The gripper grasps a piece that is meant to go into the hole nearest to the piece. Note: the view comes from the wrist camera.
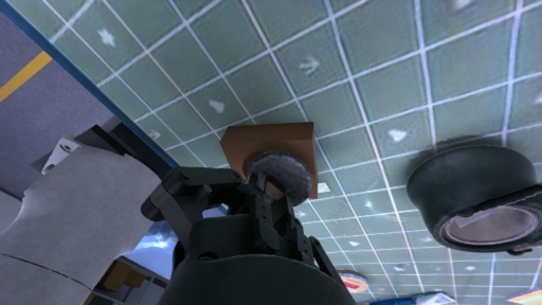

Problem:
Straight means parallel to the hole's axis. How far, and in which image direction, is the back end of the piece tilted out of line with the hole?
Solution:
5.9° to the left
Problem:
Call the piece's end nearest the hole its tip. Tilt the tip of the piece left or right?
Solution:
Left
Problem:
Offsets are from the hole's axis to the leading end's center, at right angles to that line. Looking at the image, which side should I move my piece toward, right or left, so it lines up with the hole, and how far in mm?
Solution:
Left, 11.5 mm
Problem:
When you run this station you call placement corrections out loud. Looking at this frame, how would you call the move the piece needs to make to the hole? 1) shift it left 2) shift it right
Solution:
1
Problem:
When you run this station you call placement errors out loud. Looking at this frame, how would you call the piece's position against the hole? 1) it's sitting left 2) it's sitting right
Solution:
2
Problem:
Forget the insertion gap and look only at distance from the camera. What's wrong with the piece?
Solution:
Too close to the camera.
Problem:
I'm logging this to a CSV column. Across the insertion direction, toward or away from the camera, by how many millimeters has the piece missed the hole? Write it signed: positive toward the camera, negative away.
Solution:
18.6
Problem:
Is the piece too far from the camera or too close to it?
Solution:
Too close to the camera, by 18.6 mm.
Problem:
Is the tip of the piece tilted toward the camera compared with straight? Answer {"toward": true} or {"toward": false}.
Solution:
{"toward": false}
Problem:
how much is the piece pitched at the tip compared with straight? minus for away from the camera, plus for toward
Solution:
-12.5°
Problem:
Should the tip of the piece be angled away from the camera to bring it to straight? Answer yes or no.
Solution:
no
